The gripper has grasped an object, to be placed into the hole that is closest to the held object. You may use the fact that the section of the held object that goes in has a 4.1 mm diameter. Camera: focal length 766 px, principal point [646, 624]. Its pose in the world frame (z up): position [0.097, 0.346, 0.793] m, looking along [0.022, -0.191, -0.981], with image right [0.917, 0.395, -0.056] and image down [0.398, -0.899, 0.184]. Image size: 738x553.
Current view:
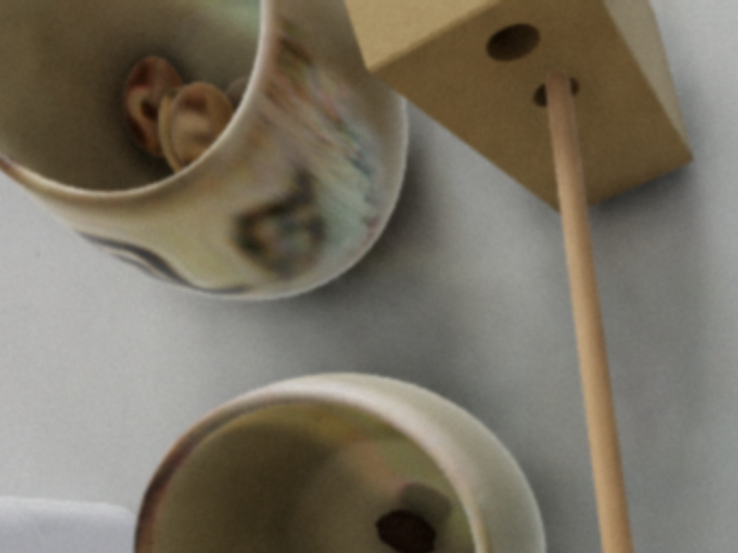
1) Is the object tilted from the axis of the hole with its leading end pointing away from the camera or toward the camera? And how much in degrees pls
away, 3°
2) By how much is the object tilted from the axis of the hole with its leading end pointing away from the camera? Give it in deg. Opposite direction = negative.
+3
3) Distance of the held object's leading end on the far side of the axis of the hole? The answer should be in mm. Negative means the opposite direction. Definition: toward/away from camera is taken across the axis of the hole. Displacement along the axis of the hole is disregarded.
+2.9
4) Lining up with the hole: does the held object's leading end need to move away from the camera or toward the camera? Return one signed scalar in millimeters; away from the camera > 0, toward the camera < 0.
-2.9
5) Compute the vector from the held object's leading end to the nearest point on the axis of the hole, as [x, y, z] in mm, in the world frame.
[-3.7, -3.1, 3.1]
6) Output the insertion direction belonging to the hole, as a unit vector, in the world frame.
[-0.64, 0.77, 0.00]
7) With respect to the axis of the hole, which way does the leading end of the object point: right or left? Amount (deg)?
right, 9°
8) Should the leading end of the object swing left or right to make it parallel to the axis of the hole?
left
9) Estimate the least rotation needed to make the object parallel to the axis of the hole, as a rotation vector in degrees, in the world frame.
[3, 2, 9]
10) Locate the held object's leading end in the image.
[556, 72]
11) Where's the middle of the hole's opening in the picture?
[513, 43]
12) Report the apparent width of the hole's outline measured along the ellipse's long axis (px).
57 px
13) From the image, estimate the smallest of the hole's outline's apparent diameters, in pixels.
34 px
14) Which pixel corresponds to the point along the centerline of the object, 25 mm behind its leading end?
[578, 242]
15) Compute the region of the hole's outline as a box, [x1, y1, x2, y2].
[486, 24, 540, 61]
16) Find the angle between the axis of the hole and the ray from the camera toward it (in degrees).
61°
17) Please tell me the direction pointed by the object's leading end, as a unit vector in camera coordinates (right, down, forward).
[-0.13, -0.99, -0.12]
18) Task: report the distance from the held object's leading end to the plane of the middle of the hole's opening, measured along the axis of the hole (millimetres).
4.1 mm
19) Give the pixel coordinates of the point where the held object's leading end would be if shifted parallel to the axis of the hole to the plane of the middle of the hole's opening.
[547, 43]
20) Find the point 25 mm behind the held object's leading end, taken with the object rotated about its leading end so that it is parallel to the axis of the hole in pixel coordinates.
[604, 239]
